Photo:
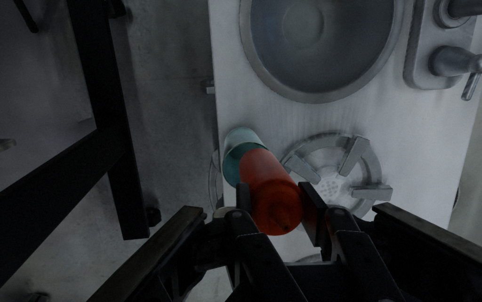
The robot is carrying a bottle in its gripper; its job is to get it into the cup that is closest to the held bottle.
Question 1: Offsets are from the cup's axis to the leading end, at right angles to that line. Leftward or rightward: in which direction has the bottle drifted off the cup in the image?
Rightward
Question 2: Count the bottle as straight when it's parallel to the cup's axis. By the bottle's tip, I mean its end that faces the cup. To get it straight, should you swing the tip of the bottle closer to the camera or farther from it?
closer
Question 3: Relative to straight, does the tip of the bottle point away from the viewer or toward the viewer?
away
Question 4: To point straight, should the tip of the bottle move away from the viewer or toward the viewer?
toward
